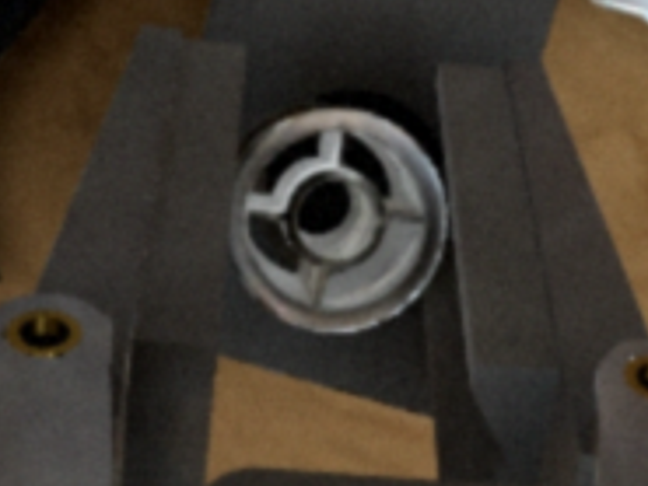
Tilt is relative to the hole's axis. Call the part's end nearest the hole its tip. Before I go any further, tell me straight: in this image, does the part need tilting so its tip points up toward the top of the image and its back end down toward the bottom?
Yes
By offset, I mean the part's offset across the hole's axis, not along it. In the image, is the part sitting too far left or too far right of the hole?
Left
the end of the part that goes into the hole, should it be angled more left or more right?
right
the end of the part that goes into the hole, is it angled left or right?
left
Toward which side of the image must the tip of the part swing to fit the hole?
Right
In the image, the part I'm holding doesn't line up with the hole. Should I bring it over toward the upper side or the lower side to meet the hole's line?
upper
